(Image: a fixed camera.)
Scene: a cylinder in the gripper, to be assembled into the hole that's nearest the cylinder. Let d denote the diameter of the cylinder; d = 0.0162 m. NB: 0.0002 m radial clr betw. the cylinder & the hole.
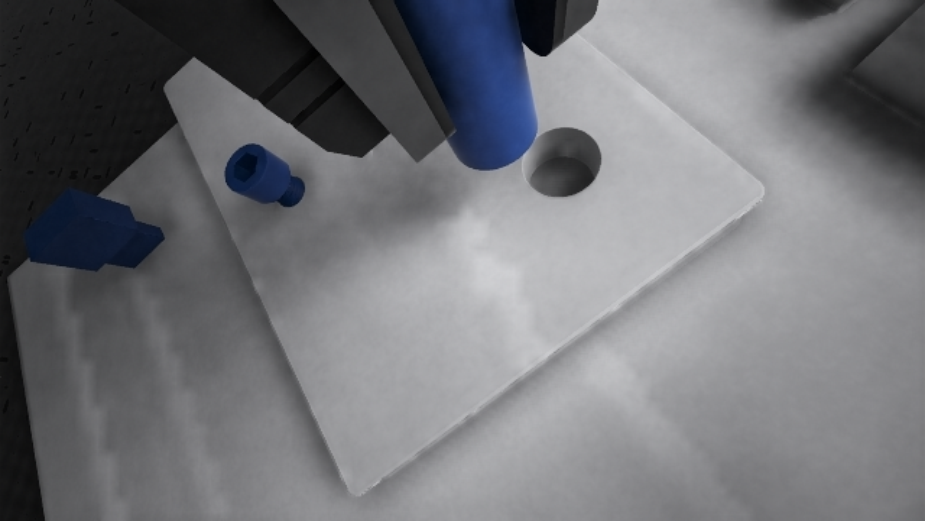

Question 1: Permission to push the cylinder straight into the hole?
No. Tilt the cylinder's top 3 degrees to the right and 6 degrees toward the viewer, pivoting on its bottom. Move the cylinder 11.9 mm to the right and 0.7 mm away from the viewer. Then slide it straight in.
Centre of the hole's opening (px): (560, 161)
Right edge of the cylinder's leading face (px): (538, 120)
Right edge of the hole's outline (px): (600, 152)
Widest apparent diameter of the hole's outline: 79 px
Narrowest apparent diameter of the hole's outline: 67 px
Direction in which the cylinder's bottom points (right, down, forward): [0.33, 0.30, 0.90]
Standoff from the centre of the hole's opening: 18.0 mm
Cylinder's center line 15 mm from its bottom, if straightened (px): (474, 74)
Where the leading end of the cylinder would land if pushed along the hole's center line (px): (508, 176)
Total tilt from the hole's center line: 6 degrees
